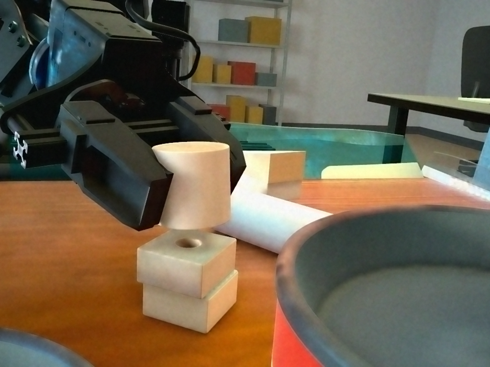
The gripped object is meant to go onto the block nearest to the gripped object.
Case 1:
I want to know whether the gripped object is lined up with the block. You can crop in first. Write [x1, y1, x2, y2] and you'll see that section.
[110, 150, 290, 330]
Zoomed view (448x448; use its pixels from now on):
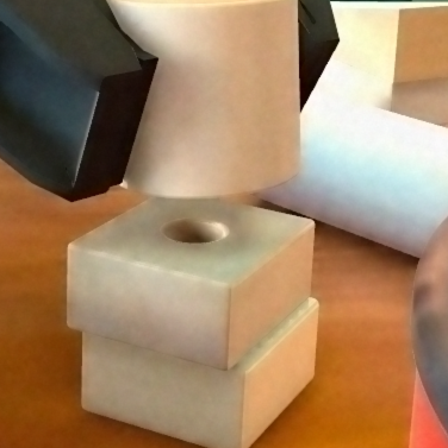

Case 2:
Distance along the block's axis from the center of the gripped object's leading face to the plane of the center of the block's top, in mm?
11 mm

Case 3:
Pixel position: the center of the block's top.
x=196, y=230

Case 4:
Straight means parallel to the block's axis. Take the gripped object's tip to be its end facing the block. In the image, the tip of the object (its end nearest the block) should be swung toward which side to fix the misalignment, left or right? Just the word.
left

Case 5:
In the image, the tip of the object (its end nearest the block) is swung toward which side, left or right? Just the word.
right

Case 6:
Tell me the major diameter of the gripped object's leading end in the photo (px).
188

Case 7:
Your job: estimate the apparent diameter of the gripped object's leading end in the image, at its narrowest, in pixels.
52

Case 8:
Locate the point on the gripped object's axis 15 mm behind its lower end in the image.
x=204, y=80

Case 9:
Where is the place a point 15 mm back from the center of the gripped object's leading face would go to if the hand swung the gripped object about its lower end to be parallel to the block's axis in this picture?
x=211, y=82

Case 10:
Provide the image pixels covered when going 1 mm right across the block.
6.1

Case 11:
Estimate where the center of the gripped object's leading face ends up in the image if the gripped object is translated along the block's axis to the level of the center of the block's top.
x=205, y=234

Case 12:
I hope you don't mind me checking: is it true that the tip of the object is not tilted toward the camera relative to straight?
No

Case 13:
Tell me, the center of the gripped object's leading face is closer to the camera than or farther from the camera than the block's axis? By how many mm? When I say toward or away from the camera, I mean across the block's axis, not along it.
1 mm closer

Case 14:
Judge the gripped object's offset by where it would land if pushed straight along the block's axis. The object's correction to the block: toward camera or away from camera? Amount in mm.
Away from camera, 1 mm.

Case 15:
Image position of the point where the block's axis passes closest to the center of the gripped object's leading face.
x=199, y=168

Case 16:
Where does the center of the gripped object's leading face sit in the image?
x=207, y=172
